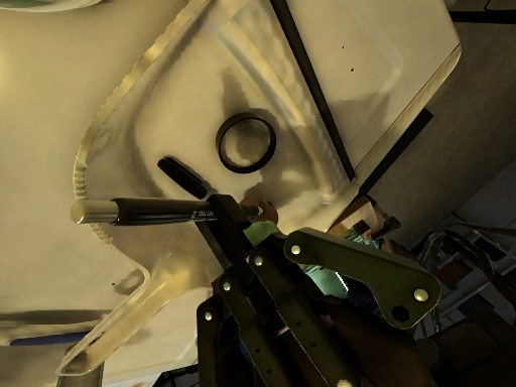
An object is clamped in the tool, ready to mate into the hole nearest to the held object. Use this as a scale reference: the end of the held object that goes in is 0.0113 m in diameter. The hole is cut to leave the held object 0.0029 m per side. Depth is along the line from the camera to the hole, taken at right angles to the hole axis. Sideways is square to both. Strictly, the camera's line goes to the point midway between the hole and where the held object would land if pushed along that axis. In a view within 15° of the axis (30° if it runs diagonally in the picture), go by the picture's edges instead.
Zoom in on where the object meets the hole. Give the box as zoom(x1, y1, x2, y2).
zoom(210, 170, 320, 280)
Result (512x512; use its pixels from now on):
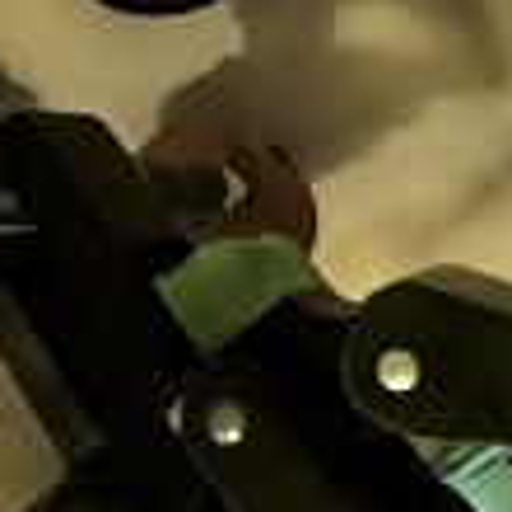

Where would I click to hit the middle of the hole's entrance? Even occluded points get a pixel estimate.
[189, 189]

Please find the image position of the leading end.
[239, 188]

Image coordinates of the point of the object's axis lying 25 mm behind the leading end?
[186, 189]

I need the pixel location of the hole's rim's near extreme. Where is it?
[221, 207]

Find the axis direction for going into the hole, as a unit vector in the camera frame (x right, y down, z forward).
[0.38, 0.29, 0.88]

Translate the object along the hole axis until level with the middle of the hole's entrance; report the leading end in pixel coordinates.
[245, 192]

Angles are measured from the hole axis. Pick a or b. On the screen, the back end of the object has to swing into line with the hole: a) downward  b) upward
b

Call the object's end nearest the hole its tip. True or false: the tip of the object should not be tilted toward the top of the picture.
True

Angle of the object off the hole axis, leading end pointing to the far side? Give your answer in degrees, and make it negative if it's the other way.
6

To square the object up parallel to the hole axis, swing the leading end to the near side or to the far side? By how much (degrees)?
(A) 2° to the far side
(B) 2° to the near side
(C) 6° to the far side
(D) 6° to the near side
D

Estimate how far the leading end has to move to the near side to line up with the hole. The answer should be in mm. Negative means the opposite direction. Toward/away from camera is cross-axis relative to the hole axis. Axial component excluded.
-11.4

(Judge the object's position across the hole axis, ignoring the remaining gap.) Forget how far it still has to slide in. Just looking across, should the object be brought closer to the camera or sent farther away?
farther away
